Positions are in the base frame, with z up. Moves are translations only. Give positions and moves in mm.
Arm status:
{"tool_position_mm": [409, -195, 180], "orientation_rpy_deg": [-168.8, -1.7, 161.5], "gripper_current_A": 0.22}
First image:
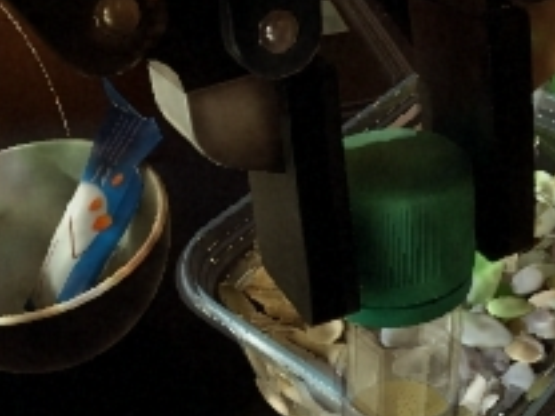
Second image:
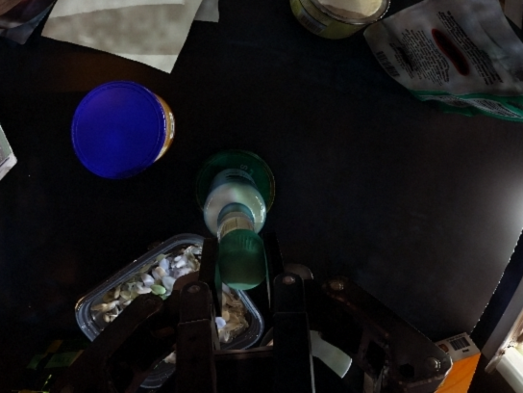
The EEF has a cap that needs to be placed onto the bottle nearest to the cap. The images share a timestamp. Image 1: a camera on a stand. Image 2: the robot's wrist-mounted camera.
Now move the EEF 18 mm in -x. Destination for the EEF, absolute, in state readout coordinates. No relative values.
[391, -195, 180]
